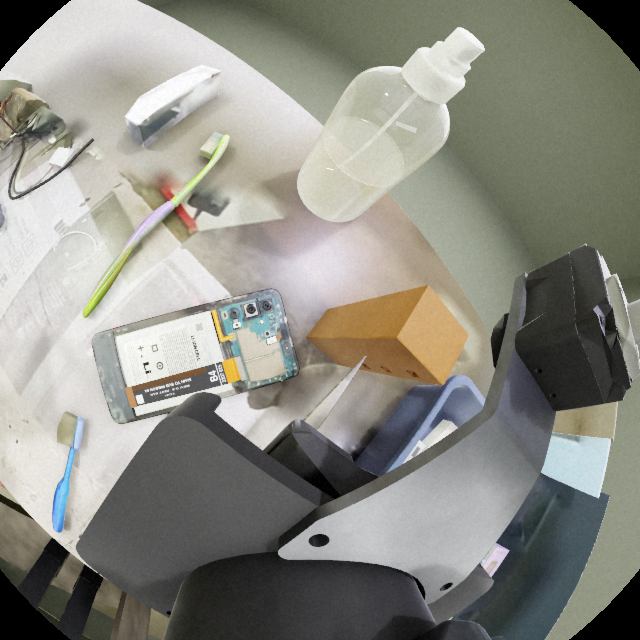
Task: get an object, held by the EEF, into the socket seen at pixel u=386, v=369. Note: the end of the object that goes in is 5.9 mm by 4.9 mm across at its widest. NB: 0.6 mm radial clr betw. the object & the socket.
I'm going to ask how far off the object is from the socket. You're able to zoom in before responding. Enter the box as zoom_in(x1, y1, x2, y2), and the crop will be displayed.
zoom_in(310, 300, 410, 400)
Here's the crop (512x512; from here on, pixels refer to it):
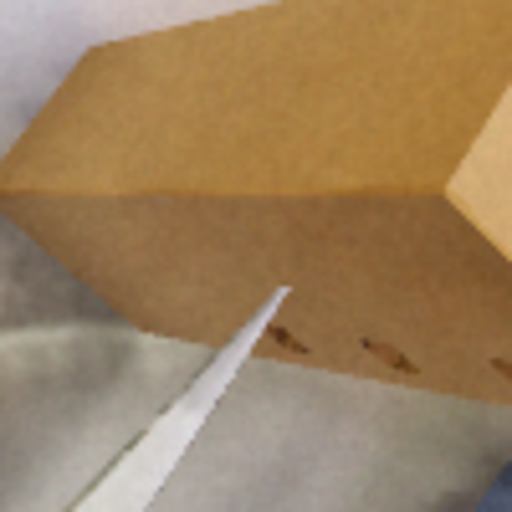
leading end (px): (284, 287)
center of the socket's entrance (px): (390, 356)
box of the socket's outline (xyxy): [356, 338, 424, 374]
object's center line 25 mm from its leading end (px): (143, 466)
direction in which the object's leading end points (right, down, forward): [0.63, -0.73, 0.26]

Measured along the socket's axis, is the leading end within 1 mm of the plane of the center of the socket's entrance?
no
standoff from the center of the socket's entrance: 3.0 mm
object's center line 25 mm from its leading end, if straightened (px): (153, 473)
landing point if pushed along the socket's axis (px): (299, 265)

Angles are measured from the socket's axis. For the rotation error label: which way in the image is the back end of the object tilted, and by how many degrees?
Left, 3°

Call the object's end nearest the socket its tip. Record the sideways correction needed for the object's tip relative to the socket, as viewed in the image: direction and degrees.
Left, 3°

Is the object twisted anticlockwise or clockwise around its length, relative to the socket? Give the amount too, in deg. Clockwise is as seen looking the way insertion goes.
Can't tell exactly from this view: somewhere between 20 deg clockwise and 26 deg anticlockwise. I'd look again from closer, or from another side.

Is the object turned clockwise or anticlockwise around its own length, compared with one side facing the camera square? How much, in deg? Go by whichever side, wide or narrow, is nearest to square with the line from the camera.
Can't tell exactly from this view: somewhere between 30 deg clockwise and 15 deg anticlockwise. A closer look or another angle would help.

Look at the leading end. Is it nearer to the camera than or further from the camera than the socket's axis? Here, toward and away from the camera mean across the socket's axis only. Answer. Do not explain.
nearer

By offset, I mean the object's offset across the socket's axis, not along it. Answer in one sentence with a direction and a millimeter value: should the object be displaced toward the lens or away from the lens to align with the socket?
It should be displaced 10.5 mm away from the lens.
